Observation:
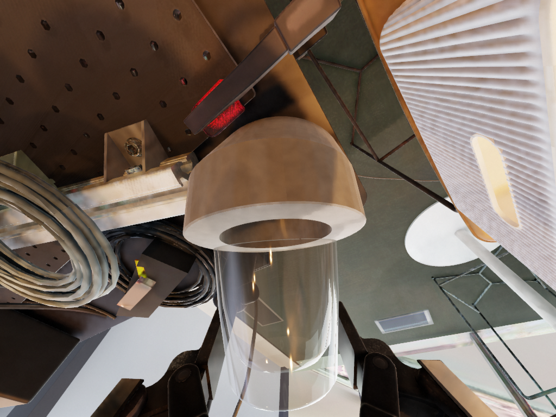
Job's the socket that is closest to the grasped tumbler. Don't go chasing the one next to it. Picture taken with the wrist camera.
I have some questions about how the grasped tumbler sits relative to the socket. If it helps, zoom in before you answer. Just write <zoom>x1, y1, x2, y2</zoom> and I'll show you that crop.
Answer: <zoom>100, 127, 390, 417</zoom>
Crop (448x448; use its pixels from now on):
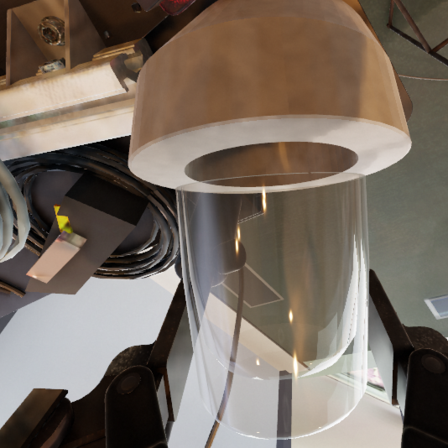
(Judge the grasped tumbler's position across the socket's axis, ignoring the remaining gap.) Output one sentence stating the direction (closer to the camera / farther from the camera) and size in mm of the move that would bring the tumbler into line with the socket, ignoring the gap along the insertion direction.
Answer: Move it 13.4 mm farther from the camera.
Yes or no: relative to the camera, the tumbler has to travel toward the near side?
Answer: No
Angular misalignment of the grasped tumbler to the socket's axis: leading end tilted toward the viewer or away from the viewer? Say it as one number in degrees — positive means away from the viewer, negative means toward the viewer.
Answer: -7
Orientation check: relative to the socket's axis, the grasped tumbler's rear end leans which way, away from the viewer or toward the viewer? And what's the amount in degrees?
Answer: 7 deg away
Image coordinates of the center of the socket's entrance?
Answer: [272, 169]
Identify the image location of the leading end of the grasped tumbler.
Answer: [271, 184]
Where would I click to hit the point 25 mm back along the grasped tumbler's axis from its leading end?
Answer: [275, 247]
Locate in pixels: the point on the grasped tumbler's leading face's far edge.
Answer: [272, 189]
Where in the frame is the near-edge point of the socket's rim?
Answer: [270, 142]
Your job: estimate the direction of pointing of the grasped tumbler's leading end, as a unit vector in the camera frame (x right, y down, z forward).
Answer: [-0.07, -0.96, 0.26]
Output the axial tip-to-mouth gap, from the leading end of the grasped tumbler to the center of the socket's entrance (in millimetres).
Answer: 9.5
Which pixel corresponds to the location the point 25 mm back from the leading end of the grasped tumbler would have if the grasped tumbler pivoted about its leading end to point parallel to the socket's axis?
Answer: [275, 247]
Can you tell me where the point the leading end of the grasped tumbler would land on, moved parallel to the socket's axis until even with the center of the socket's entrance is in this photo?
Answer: [269, 162]
